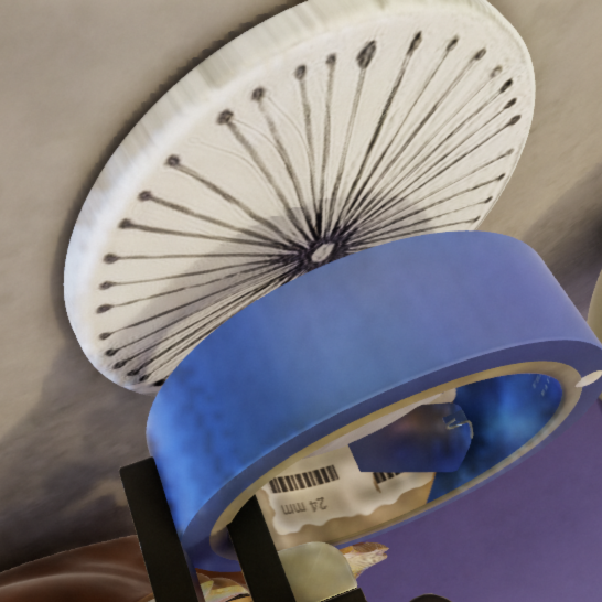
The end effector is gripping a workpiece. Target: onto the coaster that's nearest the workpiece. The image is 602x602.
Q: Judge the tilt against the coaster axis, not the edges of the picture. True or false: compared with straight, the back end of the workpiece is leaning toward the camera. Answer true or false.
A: true
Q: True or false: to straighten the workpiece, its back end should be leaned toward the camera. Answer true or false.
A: false
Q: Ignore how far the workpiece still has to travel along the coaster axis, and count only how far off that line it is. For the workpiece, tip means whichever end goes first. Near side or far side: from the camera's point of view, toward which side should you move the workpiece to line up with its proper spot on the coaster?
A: Near side
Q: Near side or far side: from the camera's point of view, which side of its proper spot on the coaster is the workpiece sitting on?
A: Far side
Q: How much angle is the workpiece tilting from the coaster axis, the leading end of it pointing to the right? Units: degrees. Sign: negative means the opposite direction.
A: 6
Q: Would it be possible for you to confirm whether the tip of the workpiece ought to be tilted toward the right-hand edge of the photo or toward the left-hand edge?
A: It ought to be tilted toward the left-hand edge.
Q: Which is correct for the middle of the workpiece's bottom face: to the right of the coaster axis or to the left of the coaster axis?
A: Left
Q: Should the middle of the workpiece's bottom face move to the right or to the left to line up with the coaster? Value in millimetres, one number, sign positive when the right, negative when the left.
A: 10
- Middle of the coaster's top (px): [321, 254]
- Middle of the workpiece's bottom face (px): [351, 383]
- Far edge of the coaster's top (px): [366, 333]
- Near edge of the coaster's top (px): [226, 85]
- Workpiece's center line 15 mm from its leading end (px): [379, 440]
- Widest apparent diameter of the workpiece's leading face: 434 px
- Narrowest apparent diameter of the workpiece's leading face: 184 px
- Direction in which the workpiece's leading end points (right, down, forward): [-0.36, -0.83, 0.43]
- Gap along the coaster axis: 21 mm
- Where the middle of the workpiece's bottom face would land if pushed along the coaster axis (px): [306, 313]
